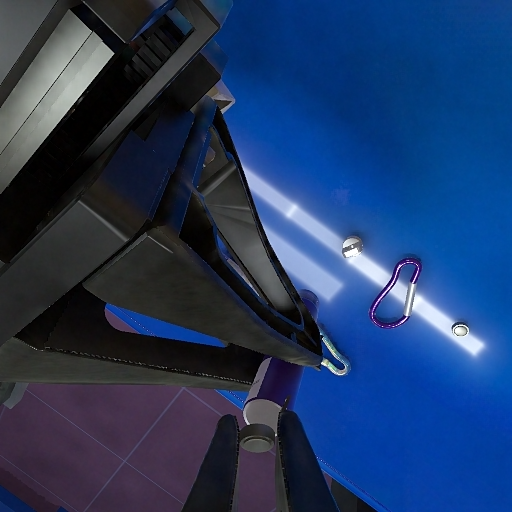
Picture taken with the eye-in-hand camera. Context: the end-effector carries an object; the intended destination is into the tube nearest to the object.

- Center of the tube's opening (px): (266, 417)
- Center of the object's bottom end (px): (257, 432)
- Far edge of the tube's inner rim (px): (261, 431)
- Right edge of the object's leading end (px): (274, 434)
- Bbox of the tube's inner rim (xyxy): [246, 401, 286, 434]
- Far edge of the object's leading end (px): (253, 441)
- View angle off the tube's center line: 47°
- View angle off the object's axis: 61°
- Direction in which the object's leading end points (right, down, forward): [0.02, -0.61, 0.79]
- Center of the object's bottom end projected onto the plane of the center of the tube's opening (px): (262, 417)
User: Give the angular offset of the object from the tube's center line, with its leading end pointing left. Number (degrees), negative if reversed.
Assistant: 18
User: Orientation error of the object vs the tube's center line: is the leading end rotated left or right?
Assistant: Left
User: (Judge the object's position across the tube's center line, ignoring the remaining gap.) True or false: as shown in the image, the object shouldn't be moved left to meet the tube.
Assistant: True
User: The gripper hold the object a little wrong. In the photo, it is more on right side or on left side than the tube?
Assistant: Left side
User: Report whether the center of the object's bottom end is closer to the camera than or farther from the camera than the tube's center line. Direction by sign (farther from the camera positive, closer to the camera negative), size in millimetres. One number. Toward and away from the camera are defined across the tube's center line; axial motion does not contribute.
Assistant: 0.5
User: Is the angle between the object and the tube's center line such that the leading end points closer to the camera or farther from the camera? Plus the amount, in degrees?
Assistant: Closer, 10°
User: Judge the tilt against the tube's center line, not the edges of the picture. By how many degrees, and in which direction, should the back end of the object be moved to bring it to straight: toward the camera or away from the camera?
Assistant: 10°, toward the camera
